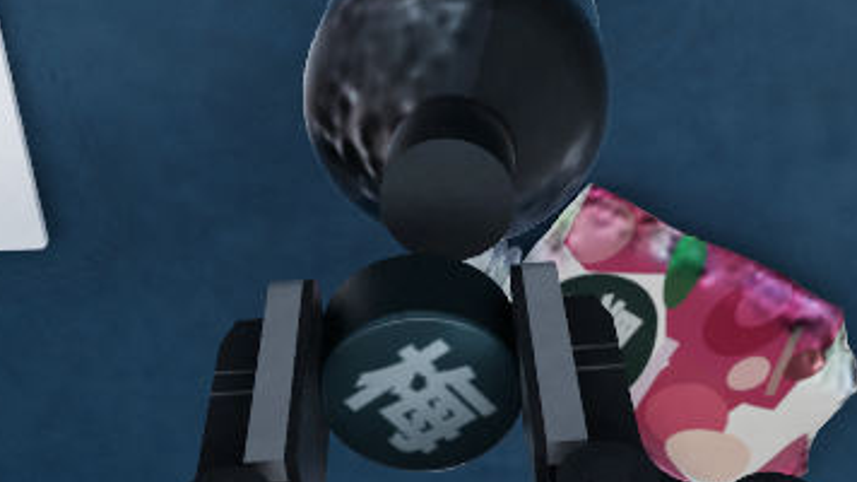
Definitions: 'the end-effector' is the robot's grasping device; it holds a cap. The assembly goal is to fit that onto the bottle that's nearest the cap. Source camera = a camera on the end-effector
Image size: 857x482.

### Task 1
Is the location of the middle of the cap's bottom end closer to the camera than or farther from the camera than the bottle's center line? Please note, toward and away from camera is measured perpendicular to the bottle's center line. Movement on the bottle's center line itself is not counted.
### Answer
Farther

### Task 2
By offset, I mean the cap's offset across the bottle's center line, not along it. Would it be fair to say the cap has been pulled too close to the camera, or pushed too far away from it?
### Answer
pushed

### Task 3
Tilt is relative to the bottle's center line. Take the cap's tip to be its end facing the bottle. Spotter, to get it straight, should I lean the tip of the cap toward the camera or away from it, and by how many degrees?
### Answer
Away from the camera, 6°

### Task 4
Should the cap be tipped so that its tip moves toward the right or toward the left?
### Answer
Its tip should move toward the right.
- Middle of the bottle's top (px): (446, 201)
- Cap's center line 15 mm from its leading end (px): (420, 398)
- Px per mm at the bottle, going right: 5.7
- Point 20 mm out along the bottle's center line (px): (441, 254)
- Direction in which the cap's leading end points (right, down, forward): [0.01, -0.50, 0.86]
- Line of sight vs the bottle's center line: 26°
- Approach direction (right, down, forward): [0.08, -0.40, 0.91]
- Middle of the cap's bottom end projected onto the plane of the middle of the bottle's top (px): (431, 229)
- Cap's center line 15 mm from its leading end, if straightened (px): (413, 388)
